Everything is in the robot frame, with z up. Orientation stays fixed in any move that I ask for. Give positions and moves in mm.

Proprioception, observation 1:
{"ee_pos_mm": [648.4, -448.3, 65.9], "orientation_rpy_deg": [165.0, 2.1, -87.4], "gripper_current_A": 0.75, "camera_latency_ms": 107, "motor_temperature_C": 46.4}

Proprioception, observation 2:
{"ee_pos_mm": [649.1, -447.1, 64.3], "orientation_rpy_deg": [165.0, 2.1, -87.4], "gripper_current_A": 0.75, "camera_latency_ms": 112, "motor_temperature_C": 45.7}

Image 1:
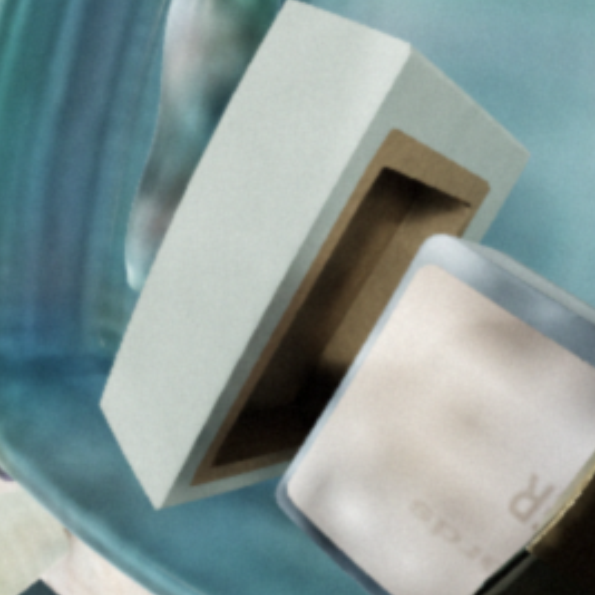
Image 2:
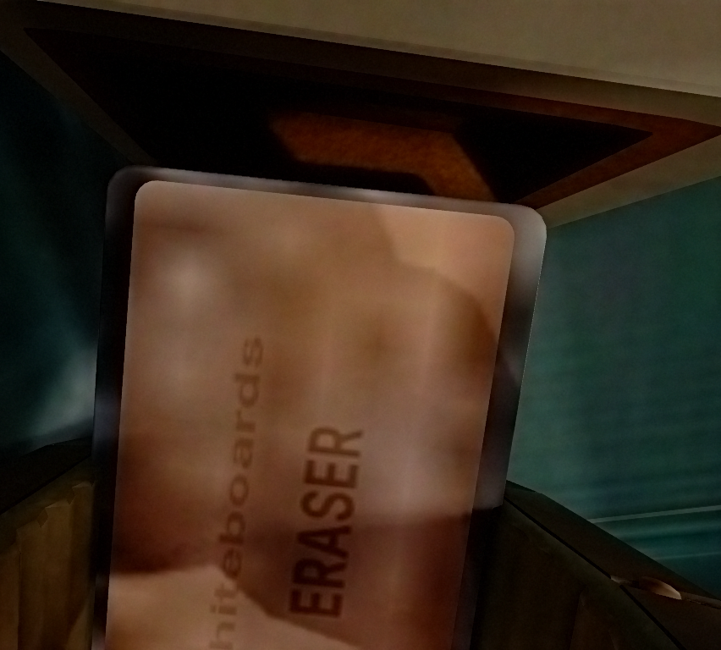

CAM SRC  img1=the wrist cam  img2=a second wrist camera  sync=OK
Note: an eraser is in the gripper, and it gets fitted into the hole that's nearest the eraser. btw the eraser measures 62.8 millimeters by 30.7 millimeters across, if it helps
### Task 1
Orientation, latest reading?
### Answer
[165.0, 2.1, -87.4]
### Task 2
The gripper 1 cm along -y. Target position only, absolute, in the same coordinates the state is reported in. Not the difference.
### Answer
[649.1, -457.1, 64.3]
